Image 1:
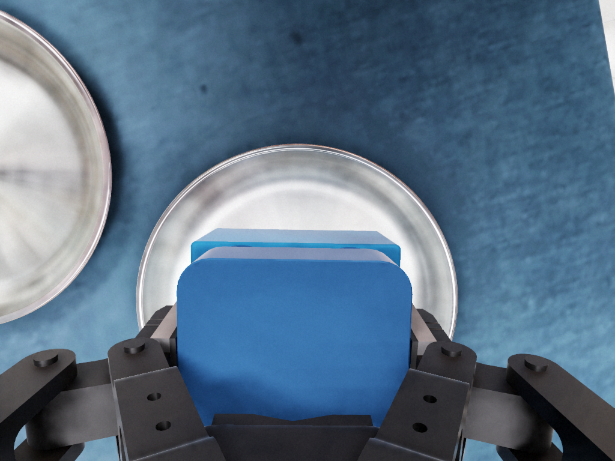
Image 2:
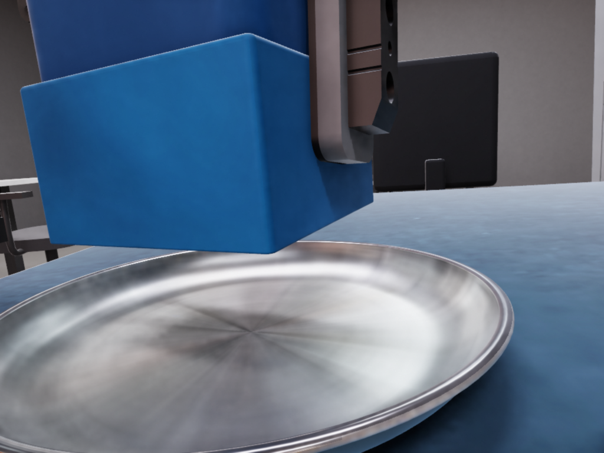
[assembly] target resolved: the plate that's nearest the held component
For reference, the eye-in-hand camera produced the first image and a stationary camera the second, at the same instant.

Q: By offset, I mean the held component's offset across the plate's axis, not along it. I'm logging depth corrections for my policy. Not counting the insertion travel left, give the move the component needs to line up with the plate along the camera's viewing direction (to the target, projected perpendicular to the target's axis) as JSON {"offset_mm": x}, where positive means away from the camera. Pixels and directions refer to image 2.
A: {"offset_mm": 5.3}

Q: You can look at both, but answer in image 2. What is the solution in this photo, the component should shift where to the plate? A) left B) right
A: B
